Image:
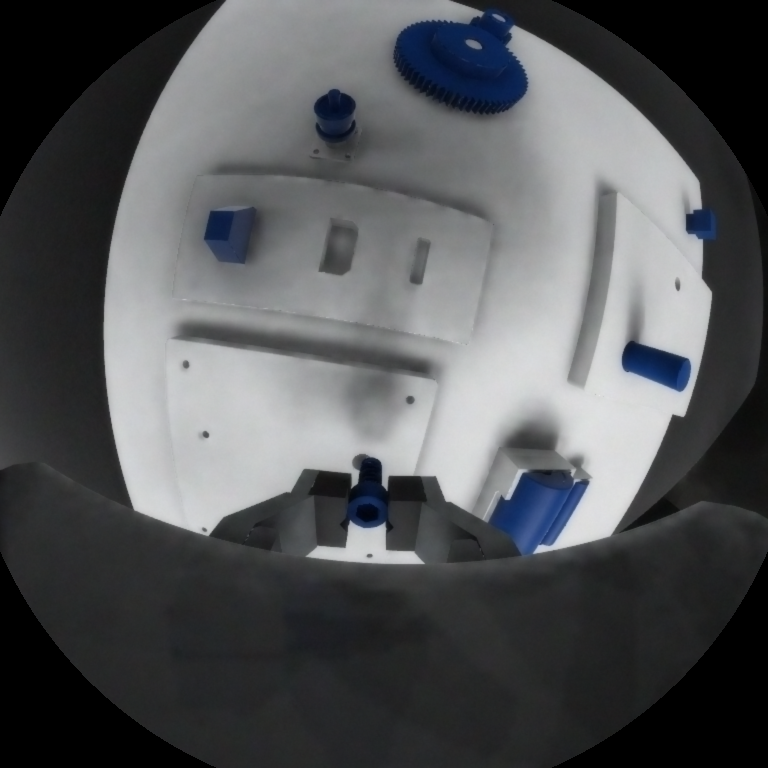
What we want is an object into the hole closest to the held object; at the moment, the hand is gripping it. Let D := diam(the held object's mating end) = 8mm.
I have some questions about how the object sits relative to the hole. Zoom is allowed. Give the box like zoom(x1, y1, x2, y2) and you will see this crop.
zoom(300, 400, 410, 510)
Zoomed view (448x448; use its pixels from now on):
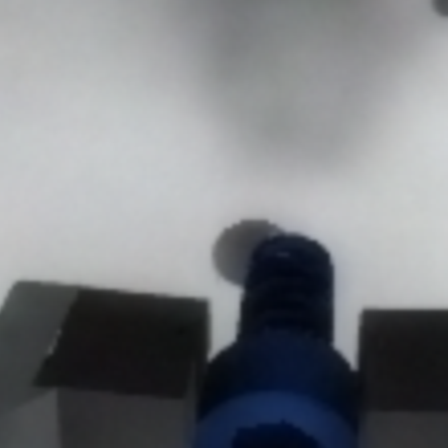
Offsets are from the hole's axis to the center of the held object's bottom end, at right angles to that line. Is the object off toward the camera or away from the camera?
toward the camera
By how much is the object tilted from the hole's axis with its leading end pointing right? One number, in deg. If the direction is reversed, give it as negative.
6
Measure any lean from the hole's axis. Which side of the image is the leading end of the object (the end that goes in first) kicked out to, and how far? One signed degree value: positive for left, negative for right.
-6°
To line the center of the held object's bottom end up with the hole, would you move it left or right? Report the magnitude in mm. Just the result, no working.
left, 3.4 mm
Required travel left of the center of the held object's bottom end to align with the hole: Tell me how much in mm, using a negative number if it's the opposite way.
3.4
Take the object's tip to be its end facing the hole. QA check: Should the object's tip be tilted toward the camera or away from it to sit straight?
The tip should be tilted 4° toward the camera.
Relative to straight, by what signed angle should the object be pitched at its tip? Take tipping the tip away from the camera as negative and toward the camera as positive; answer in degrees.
+4°
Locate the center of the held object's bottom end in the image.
(290, 268)
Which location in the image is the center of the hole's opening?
(253, 255)
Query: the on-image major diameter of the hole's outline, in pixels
80 px
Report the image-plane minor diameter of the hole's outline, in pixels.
66 px
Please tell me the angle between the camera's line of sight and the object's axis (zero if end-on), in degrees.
30 degrees
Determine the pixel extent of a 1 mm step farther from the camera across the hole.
8.2
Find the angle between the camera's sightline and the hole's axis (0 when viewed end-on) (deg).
33 degrees
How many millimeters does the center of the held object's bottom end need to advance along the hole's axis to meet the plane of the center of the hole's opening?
10.1 mm
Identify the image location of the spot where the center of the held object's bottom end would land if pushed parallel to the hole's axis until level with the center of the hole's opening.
(281, 212)
